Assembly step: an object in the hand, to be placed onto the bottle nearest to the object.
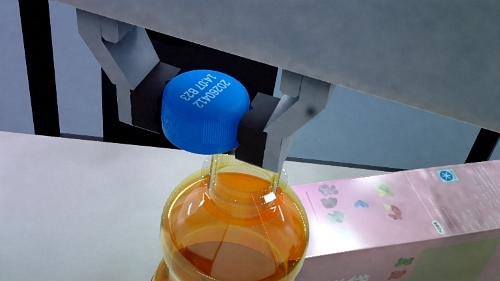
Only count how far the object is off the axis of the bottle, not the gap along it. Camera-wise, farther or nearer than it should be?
Nearer
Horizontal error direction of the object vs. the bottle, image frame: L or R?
L
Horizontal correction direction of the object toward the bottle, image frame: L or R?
R
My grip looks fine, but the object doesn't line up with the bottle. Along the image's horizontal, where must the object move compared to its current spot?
To the right of it.
